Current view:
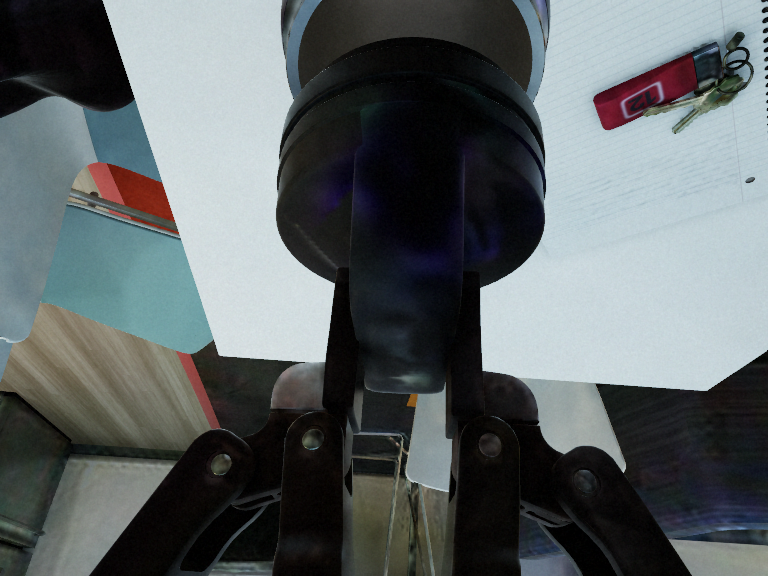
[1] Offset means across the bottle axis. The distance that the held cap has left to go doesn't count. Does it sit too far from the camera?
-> Yes.

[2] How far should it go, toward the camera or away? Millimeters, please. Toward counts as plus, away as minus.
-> +12.1 mm

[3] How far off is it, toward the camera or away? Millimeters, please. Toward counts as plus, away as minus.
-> -12.1 mm

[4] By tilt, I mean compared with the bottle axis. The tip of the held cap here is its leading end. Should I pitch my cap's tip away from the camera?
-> Yes.

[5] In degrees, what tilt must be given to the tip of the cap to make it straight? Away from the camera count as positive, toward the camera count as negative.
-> +6°

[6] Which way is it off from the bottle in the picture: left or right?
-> Left
